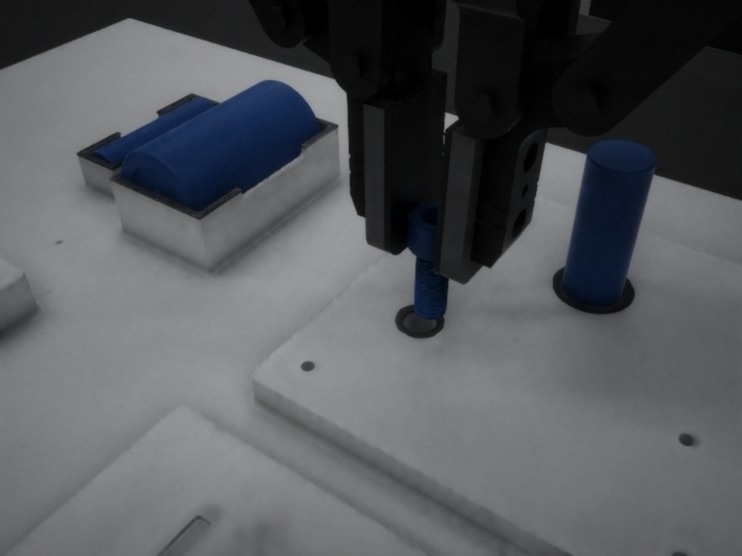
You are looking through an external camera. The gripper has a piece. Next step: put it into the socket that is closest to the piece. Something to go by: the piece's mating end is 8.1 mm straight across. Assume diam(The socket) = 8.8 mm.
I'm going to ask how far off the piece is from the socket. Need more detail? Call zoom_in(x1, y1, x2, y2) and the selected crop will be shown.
zoom_in(350, 220, 530, 400)
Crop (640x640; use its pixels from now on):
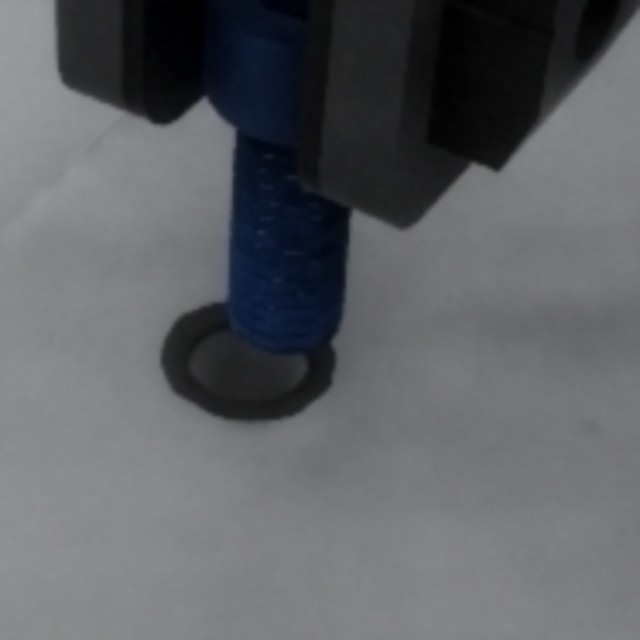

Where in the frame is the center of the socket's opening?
(247, 359)

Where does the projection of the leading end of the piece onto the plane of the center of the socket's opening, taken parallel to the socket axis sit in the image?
(280, 396)

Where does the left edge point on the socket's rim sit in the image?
(187, 356)

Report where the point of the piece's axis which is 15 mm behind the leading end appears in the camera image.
(293, 152)

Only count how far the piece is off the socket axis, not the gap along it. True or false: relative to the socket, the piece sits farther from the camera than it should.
False

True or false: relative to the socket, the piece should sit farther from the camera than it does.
True

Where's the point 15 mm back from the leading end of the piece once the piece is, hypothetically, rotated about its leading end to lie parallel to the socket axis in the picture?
(293, 150)

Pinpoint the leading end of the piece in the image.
(284, 319)

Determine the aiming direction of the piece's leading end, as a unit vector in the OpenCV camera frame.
[0.01, 0.76, 0.65]

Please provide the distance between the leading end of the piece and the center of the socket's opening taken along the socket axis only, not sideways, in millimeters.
7.4

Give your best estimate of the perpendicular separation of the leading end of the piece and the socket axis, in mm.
4.5
